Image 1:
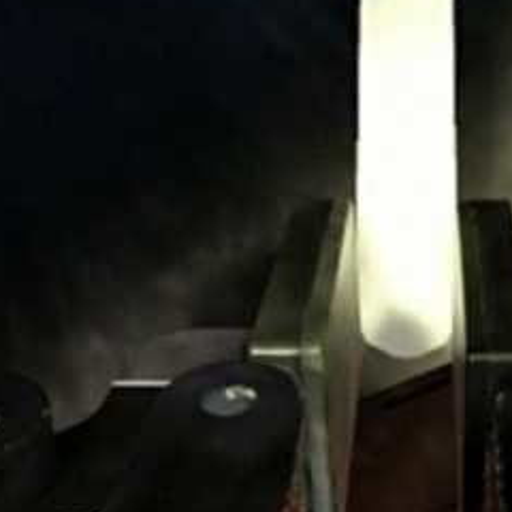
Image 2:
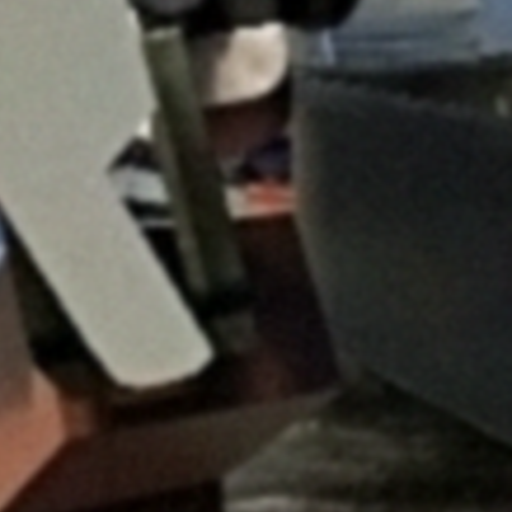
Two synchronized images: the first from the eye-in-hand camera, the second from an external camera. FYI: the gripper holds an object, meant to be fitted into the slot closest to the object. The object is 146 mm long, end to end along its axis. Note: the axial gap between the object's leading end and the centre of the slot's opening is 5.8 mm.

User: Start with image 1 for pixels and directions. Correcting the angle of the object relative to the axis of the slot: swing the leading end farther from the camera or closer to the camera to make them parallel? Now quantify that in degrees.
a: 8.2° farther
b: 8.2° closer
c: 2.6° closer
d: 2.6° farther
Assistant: b

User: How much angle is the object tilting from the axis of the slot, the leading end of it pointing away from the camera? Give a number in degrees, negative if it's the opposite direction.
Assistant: 8.2

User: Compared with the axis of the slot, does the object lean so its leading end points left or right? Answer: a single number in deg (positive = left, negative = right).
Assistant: 22.3

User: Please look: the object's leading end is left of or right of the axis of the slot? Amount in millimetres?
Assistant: 0 mm
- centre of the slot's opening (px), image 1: x=424, y=390
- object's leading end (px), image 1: x=408, y=354
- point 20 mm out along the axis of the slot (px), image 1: x=357, y=263
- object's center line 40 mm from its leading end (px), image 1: x=399, y=52
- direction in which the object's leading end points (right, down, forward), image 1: [0.04, 0.94, 0.33]
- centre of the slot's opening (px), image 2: x=157, y=390
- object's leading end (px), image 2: x=166, y=376
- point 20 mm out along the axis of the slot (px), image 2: x=205, y=342
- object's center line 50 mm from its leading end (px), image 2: x=103, y=249
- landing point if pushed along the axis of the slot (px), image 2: x=153, y=389
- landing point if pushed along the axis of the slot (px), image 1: x=427, y=390

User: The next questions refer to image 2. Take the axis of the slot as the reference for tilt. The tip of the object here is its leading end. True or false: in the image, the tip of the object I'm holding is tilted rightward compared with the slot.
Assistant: True
